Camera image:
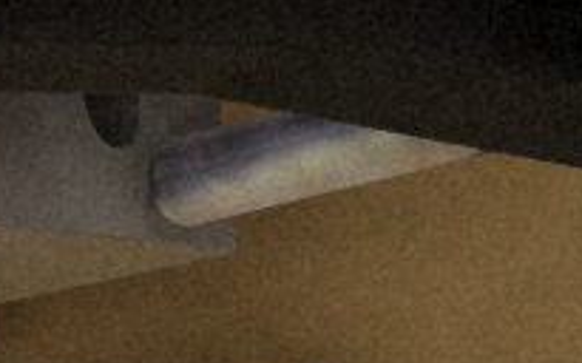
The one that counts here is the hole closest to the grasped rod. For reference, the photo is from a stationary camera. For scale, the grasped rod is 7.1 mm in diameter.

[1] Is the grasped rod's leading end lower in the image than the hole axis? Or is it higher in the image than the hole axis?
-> Lower
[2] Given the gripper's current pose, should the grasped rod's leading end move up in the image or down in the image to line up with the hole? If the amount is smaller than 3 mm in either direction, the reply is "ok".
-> Up
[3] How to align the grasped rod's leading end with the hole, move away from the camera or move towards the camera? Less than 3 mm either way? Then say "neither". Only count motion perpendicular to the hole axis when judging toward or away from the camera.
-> Towards
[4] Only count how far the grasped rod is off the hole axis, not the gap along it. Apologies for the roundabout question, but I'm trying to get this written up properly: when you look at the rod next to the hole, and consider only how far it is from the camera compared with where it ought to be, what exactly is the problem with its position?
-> It's too far from the camera
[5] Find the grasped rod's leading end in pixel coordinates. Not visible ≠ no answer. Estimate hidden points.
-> (168, 185)
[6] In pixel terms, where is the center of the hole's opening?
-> (111, 97)
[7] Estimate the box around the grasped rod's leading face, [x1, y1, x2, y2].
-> [145, 142, 191, 228]
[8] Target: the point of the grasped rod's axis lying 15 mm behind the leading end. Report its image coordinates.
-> (339, 141)
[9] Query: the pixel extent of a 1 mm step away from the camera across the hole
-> 6.5
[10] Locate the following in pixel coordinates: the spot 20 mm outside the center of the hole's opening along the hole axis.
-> (345, 28)
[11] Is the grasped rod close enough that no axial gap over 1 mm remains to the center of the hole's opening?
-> Yes
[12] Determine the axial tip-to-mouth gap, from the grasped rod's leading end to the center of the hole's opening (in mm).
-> 0 mm
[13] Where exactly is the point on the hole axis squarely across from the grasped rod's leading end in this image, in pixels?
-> (116, 96)
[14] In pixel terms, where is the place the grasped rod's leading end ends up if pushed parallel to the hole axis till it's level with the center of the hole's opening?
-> (164, 186)
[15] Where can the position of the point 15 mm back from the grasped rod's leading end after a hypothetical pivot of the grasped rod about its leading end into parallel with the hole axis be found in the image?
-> (338, 142)
